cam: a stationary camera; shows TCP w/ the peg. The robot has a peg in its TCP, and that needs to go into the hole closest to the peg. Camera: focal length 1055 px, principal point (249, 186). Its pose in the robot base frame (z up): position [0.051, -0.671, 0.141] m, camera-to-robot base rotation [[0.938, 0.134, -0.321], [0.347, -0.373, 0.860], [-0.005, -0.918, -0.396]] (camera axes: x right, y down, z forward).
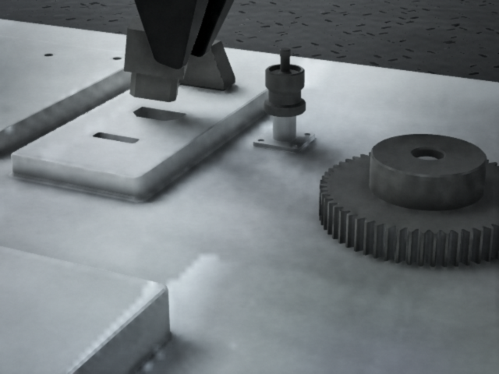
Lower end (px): (153, 95)
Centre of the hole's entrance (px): (157, 114)
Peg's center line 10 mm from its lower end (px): (155, 69)
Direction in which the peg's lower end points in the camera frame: [-0.13, 0.87, 0.47]
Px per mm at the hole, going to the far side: 0.9
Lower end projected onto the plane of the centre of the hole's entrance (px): (154, 113)
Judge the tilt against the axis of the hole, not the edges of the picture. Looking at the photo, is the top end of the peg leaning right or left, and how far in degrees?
Right, 7°
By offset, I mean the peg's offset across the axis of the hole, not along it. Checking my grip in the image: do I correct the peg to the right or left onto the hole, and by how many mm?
Right, 1.2 mm
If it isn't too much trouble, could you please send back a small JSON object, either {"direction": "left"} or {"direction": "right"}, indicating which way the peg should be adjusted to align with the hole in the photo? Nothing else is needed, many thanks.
{"direction": "right"}
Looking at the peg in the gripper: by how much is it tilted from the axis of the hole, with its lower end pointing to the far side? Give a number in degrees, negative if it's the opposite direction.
6
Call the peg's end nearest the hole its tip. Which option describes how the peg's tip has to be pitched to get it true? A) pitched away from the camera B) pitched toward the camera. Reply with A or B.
B
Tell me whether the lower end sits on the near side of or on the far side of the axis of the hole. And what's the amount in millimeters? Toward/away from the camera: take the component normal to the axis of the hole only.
1.3 mm to the far side
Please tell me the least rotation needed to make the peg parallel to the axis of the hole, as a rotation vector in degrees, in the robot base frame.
[-2, -9, 0]
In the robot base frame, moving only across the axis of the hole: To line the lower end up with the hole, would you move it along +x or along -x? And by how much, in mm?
1.7 mm +x
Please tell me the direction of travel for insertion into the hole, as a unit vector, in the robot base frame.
[0.00, 0.00, -1.00]
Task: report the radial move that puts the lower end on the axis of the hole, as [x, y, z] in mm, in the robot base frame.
[1.7, -0.6, 0.0]
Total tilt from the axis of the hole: 9°
